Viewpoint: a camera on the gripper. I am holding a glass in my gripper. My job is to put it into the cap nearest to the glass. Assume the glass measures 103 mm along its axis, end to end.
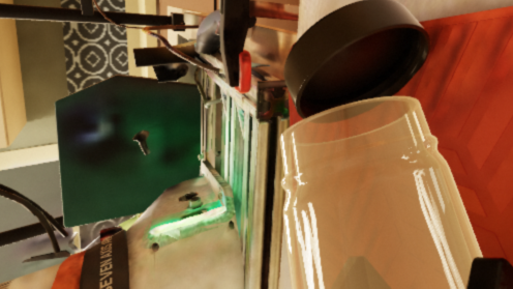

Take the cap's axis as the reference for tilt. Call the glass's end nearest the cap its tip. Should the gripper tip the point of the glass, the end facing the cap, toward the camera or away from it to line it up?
Away from it
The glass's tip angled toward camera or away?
toward
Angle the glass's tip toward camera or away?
away
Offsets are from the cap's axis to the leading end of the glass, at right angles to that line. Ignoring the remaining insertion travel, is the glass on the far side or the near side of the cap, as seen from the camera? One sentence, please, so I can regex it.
It is on the far side.
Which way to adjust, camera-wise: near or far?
Near.
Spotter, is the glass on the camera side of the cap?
No
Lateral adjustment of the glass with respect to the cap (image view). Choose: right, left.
Right
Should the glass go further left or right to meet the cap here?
right
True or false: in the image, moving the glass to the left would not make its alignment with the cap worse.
False
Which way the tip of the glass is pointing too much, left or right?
It points too much to the right.
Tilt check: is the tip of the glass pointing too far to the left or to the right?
right
